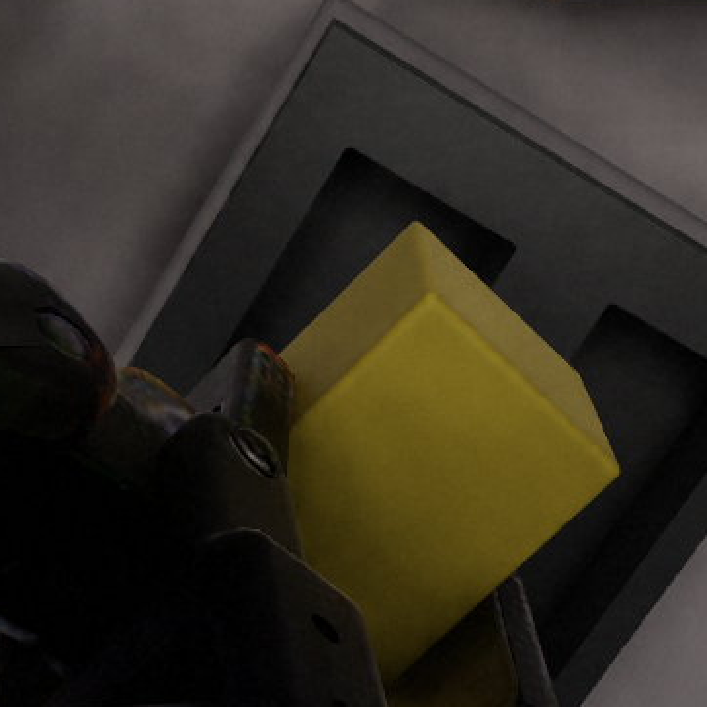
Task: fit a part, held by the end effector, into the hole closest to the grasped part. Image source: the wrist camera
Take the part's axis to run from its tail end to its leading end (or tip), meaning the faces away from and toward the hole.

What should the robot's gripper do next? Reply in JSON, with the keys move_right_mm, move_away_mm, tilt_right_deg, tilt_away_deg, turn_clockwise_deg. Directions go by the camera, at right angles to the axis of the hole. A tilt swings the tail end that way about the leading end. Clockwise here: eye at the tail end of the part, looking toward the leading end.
{"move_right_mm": 0.7, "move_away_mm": 5.6, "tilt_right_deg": 1, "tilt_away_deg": 1, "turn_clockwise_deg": -13}
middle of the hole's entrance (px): (330, 361)
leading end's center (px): (328, 464)
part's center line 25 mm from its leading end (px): (329, 558)
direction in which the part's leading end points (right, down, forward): [-0.07, -0.36, 0.93]
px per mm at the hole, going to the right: 6.7
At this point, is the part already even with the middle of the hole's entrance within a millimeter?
no
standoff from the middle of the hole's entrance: 50 mm
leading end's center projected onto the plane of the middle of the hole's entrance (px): (324, 326)
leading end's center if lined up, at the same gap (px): (335, 506)
